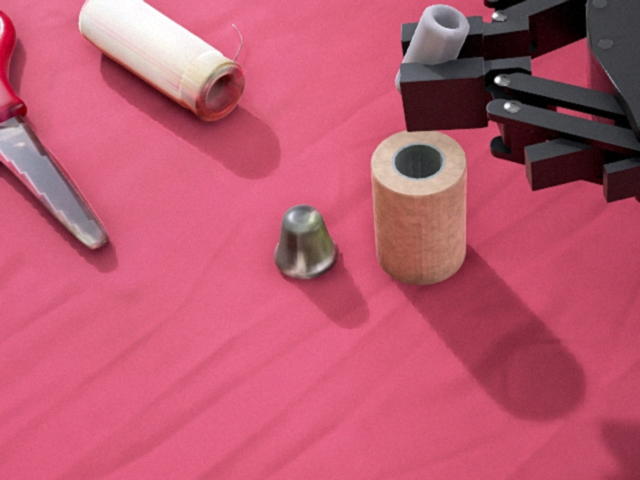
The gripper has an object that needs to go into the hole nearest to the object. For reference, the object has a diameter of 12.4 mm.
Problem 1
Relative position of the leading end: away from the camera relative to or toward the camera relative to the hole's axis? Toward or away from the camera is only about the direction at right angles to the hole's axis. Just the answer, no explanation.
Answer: Away
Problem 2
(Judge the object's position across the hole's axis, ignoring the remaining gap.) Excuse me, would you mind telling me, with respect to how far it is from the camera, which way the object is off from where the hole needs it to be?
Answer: Too far from the camera
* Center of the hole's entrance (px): (418, 161)
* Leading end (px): (416, 89)
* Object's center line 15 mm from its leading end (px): (434, 47)
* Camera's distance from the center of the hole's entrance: 36.6 cm
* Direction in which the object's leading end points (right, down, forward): [-0.26, 0.63, 0.73]
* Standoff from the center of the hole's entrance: 2.4 cm
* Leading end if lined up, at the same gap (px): (416, 95)
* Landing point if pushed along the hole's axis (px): (418, 154)
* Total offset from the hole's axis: 0.3 cm
